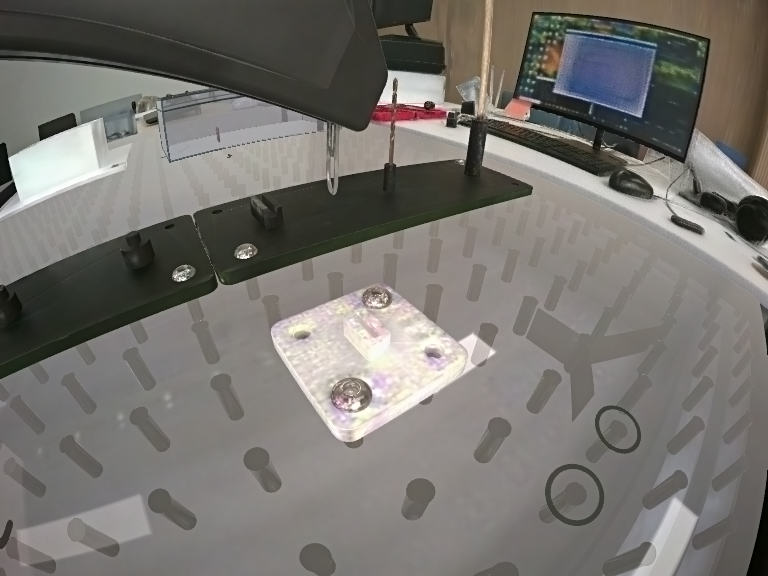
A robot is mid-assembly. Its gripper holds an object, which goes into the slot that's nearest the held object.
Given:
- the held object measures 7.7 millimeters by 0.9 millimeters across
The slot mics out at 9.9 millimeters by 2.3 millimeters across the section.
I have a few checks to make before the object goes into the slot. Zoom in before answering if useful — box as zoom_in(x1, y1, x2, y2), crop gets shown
zoom_in(170, 60, 540, 430)
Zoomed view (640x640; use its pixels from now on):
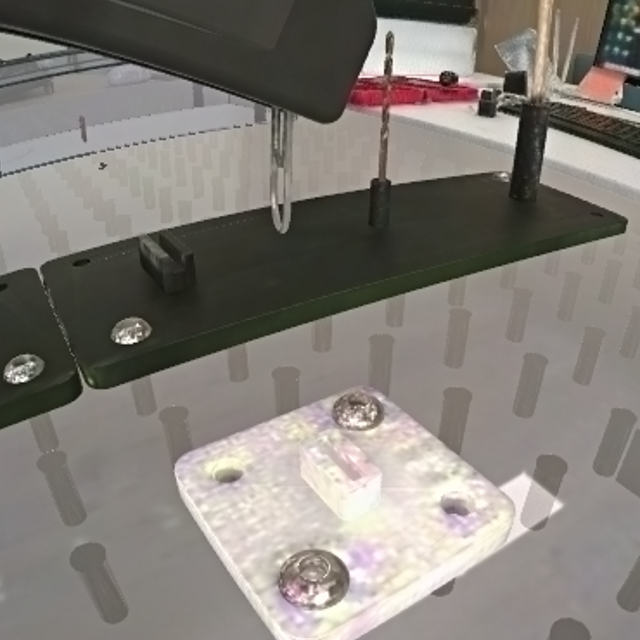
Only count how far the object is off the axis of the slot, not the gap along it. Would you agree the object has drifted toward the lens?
No
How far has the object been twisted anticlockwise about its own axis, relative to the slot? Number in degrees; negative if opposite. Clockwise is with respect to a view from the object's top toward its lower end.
-16
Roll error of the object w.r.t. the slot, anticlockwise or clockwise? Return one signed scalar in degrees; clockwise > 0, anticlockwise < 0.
+16
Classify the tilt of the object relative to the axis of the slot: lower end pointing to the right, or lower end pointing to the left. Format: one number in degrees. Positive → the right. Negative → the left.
-1
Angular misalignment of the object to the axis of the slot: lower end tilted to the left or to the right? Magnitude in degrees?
1° left
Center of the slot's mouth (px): [339, 456]
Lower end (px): [279, 231]
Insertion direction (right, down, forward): [-0.05, 0.80, 0.59]
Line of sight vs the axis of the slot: 47°
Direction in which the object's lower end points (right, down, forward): [-0.07, 0.81, 0.58]
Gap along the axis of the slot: 32 mm
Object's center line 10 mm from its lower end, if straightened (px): [278, 148]
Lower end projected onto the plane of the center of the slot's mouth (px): [287, 442]
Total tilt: 2°
